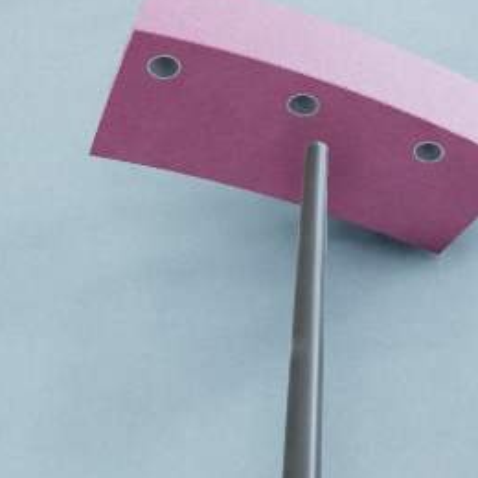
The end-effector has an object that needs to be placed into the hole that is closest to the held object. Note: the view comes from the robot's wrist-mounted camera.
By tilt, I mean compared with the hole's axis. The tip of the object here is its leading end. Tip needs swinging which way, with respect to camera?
Toward the camera.
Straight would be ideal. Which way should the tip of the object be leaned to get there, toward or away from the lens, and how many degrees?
Toward the lens, 4°
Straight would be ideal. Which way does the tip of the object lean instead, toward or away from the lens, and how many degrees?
Away from the lens, 4°
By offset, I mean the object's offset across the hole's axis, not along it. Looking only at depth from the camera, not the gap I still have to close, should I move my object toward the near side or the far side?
Toward the near side.
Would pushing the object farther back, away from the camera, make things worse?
Yes
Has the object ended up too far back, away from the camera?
Yes
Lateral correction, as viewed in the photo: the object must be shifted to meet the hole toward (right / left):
Left
